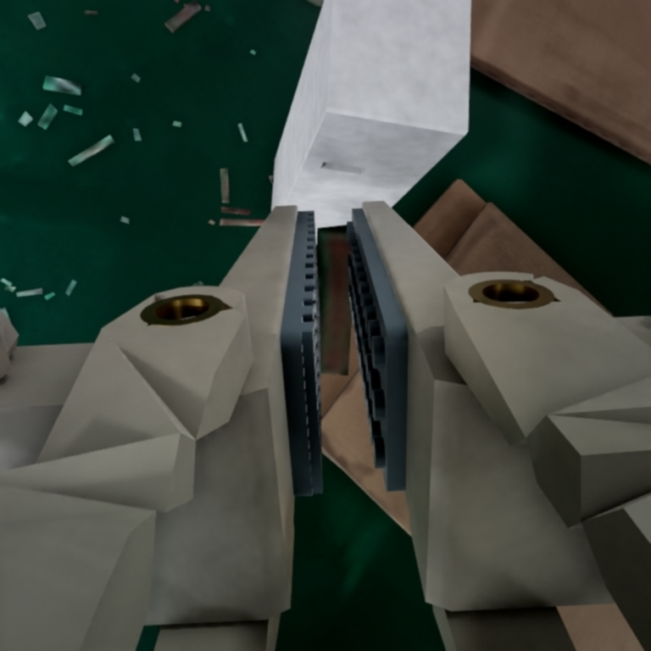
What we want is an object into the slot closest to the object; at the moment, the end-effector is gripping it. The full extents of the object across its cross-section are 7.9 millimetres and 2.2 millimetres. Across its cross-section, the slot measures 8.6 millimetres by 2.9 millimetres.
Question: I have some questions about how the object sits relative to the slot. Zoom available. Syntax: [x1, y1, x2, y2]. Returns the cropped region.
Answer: [210, 80, 530, 400]
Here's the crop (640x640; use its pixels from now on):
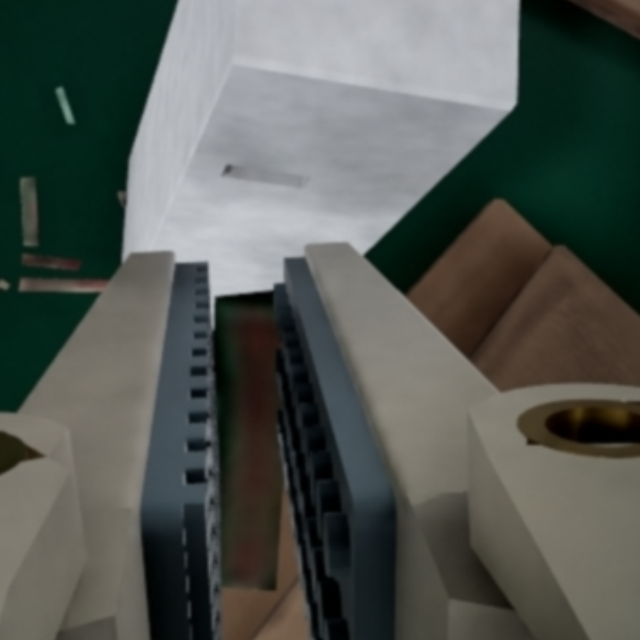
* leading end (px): [255, 286]
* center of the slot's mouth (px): [265, 176]
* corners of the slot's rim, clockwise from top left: [226, 164], [311, 177], [303, 188], [220, 176]
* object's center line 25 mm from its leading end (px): [241, 542]
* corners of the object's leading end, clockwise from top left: [215, 282], [296, 286], [294, 291], [215, 287]
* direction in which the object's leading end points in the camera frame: [0.05, -1.00, 0.03]
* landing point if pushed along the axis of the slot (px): [261, 176]
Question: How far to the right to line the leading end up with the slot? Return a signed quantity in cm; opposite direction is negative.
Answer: 0.05
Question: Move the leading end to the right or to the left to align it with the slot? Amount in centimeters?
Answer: right, 0.05 cm
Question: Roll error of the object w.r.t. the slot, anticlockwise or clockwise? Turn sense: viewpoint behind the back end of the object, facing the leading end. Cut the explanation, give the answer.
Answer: anticlockwise
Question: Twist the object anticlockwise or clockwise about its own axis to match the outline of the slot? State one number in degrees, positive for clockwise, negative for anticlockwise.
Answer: 12
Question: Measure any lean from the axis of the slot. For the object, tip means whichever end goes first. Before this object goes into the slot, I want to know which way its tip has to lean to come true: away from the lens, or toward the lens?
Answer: Away from the lens
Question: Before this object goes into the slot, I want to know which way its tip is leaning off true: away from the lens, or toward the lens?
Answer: Toward the lens
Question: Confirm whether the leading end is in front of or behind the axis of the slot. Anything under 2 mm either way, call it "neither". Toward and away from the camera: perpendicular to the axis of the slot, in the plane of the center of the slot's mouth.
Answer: neither
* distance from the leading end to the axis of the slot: 0.05 cm
